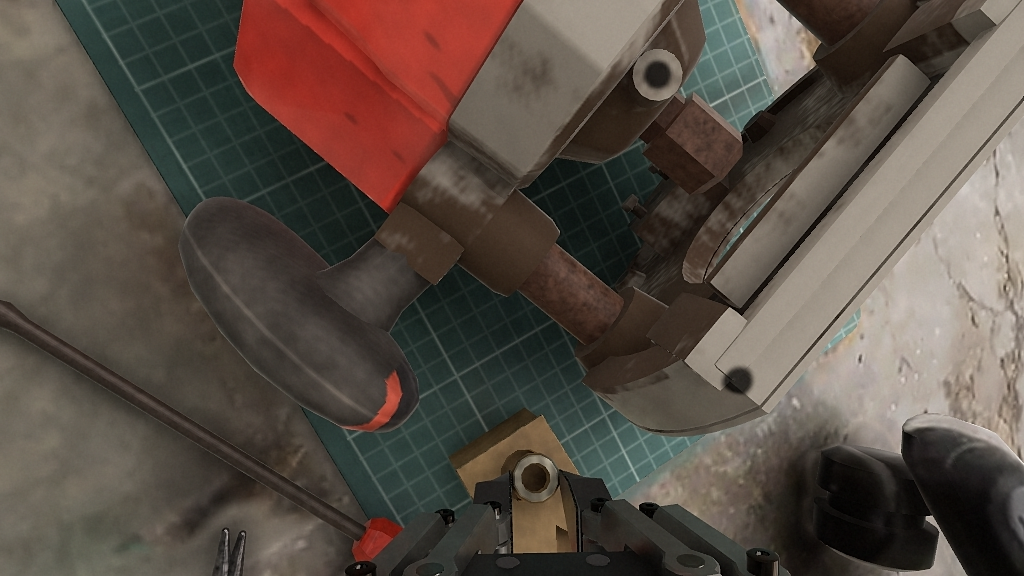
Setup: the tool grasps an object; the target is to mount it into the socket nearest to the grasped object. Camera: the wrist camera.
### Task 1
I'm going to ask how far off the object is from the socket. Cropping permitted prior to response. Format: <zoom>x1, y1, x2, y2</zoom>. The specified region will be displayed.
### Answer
<zoom>490, 430, 600, 540</zoom>
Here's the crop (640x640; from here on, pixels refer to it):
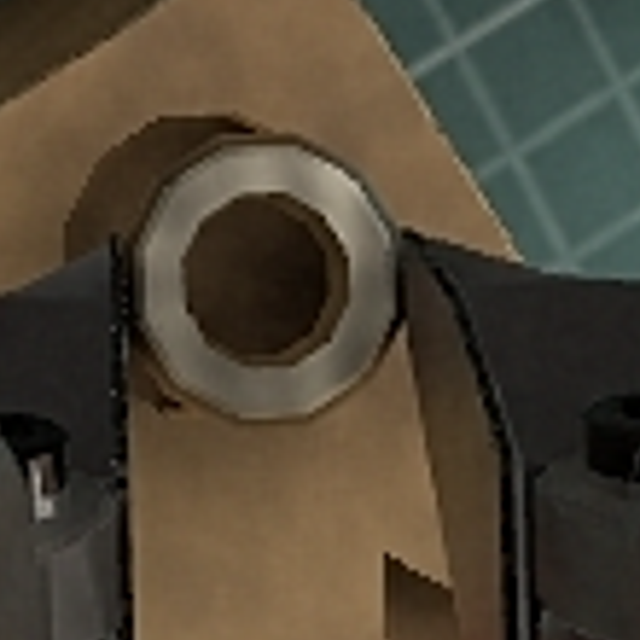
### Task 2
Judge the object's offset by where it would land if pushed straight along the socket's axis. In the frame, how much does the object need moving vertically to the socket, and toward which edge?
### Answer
0.9 mm, toward the top edge
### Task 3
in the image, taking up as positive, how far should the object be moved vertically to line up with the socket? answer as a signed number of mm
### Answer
+0.9 mm
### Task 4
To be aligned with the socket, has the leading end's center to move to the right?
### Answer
no
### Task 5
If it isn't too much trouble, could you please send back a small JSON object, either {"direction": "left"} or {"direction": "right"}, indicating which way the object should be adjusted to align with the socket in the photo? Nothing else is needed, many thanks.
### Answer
{"direction": "left"}
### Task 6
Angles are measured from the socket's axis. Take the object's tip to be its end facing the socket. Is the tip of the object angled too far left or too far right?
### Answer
Too far right
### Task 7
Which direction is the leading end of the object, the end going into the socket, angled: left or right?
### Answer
right
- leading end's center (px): (256, 279)
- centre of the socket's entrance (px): (206, 263)
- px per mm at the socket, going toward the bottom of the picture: 15.3
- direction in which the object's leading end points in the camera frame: [-0.01, 0.31, 0.95]
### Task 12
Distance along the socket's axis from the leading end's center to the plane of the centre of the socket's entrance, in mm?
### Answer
Hard to tell from nearly end-on: roughly 0 to 12 mm. A side view would settle it.
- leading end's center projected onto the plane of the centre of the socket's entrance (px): (250, 277)
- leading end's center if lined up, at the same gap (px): (212, 265)
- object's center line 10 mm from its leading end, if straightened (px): (277, 284)
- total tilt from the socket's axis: 5°
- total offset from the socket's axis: 3.1 mm
